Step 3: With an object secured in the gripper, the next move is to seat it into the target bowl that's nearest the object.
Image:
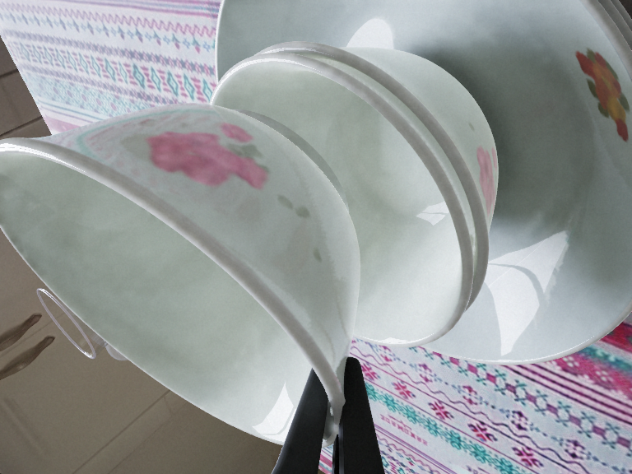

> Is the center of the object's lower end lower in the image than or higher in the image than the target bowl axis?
Higher
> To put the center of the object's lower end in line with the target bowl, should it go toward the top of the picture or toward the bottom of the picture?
Down
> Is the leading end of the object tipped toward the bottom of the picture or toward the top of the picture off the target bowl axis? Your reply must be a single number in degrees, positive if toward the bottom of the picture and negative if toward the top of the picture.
-11
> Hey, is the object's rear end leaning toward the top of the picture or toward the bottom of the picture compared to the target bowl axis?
Down
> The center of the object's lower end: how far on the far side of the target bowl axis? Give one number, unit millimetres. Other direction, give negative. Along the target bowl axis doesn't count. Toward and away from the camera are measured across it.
-6.8
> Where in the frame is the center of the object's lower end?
(271, 185)
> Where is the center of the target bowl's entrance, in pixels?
(319, 217)
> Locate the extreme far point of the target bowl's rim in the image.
(259, 257)
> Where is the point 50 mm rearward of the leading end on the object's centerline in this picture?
(163, 308)
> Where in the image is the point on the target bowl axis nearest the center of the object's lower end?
(296, 236)
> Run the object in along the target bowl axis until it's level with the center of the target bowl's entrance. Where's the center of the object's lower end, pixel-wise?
(295, 167)
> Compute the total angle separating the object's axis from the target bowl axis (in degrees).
11 degrees
